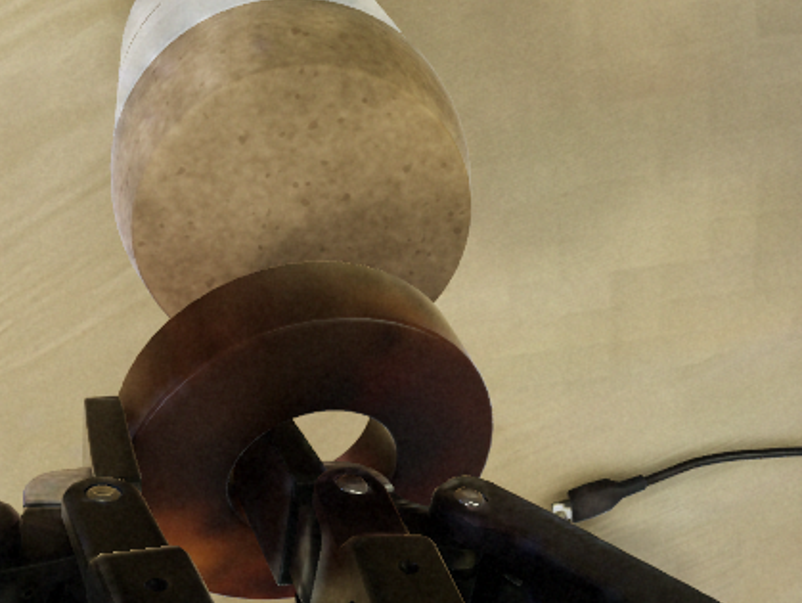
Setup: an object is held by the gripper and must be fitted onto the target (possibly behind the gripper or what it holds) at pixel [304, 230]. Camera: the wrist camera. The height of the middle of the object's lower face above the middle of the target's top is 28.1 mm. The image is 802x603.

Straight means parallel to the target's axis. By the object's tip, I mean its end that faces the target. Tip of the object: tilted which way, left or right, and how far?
8° to the left

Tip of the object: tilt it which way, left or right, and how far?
8° to the right

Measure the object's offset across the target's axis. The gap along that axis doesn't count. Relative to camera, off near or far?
Far
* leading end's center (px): (292, 416)
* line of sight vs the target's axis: 31°
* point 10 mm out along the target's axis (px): (310, 254)
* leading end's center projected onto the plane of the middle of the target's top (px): (279, 335)
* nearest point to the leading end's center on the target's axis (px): (323, 304)
